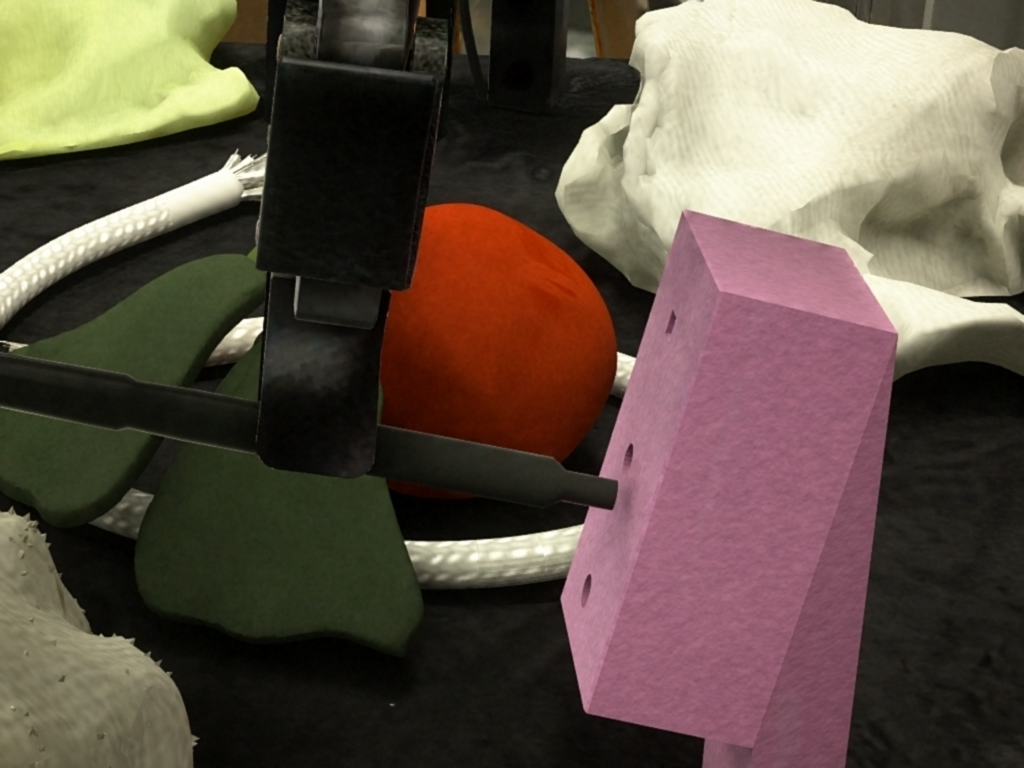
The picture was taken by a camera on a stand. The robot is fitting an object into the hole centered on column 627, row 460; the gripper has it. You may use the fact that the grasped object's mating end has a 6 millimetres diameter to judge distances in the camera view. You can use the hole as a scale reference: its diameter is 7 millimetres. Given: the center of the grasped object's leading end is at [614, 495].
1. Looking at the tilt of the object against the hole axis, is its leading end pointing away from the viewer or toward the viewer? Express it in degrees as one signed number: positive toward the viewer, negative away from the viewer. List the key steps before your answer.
If it were straight, the object would be seen about 78° from end-on
It's seen about 81° from end-on
Its rear end leans 81 - 78 = 3° away from the viewer, so its leading end points toward the viewer
Answer: 3
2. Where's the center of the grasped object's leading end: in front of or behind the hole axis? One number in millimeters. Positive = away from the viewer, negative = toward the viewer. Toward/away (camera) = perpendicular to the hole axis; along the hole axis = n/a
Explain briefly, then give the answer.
Leading end at [614, 495], hole at [627, 460]
Gap along the axis ≈ 2.7 mm
Pushed straight in, it lands at [627, 498]
Its miss has a component of 8.4 px toward the viewer
Scale that way ≈ 1.13 px/mm
Offset = 8.4 / 1.13 = 7.4 mm
Answer: -7.4
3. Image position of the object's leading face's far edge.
[612, 494]
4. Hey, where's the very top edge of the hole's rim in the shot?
[631, 443]
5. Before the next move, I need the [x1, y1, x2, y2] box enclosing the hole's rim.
[622, 443, 633, 478]
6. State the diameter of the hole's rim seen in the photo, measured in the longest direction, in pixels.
36 px
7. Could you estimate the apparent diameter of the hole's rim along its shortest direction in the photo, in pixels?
8 px
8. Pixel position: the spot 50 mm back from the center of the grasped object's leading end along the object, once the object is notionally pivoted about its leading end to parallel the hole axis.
[363, 438]
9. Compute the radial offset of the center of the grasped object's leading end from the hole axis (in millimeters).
10.3 mm
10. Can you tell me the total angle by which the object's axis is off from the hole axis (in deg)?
4°
